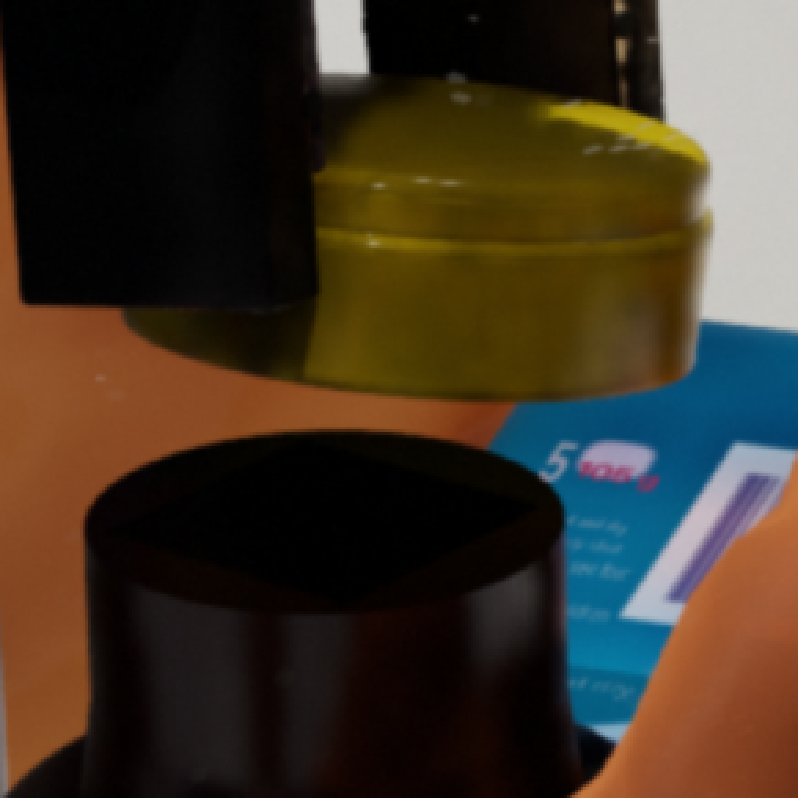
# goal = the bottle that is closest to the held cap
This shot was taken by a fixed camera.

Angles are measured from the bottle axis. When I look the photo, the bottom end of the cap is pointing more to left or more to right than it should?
left

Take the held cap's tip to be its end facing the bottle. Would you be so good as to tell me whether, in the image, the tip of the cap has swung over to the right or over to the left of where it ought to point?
It has swung 6° over to the left.

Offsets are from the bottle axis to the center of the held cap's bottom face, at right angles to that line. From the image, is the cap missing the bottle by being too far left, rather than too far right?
No

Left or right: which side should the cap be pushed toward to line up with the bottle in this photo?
left

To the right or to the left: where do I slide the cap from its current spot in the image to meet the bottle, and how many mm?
To the left, 6.1 mm

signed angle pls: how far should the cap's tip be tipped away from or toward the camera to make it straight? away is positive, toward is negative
+9°

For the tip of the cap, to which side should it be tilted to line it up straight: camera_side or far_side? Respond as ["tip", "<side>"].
["tip", "far_side"]

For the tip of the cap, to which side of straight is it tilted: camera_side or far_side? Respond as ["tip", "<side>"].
["tip", "camera_side"]

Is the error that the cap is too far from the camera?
Yes

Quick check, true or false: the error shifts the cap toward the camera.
False

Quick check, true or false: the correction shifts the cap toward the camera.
True
